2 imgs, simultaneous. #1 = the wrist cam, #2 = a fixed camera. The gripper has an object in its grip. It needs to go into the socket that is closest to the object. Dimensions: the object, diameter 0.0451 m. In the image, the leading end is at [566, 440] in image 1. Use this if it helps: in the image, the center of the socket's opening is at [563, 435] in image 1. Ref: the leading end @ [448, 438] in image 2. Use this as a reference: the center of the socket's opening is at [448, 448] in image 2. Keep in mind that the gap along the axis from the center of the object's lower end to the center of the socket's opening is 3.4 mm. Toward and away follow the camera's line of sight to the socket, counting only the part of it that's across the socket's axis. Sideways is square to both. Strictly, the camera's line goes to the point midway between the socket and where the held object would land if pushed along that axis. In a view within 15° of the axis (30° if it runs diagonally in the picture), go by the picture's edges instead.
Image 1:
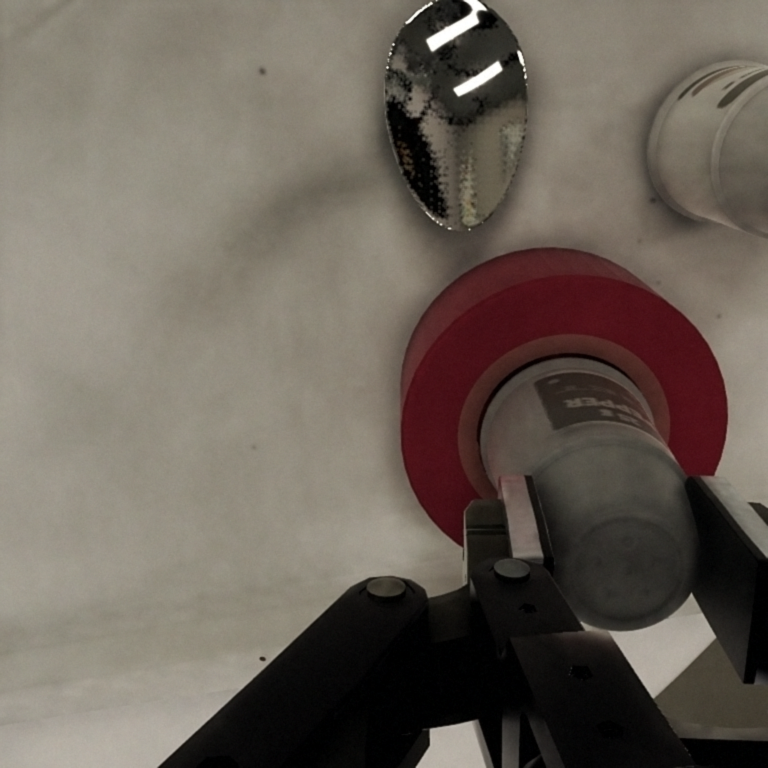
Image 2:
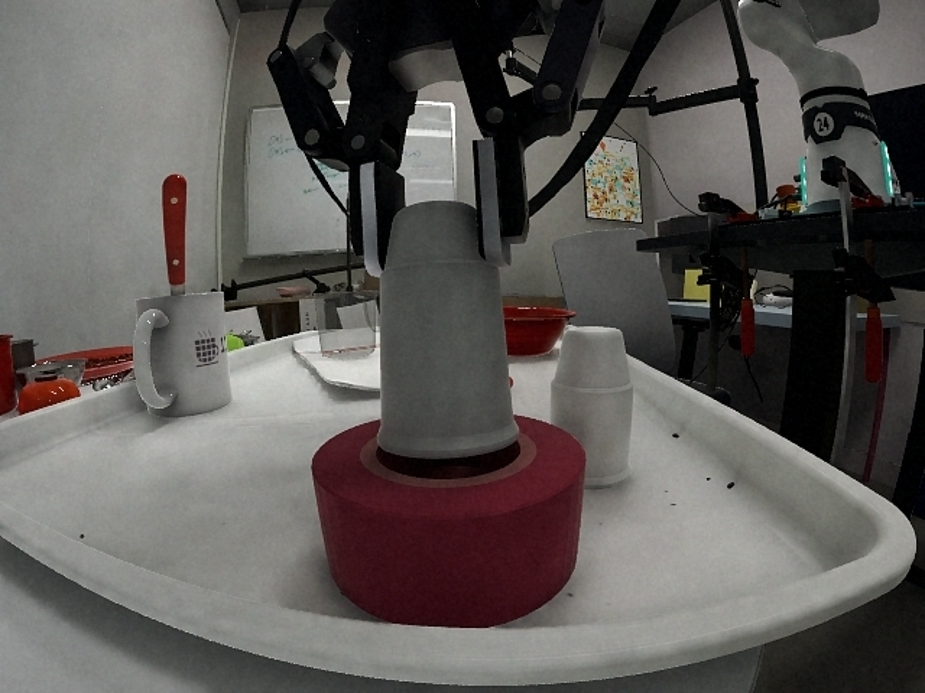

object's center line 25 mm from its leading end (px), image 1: [581, 474]
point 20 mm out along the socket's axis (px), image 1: [578, 468]
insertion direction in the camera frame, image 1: [0.02, -0.34, 0.94]
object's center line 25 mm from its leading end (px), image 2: [443, 360]
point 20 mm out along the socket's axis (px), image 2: [445, 387]
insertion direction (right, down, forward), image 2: [0.03, 0.99, 0.14]
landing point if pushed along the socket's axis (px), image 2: [448, 448]
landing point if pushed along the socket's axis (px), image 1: [563, 434]

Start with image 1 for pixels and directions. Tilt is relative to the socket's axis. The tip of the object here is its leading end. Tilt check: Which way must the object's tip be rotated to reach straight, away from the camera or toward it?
The tip must be rotated 6° toward the camera.
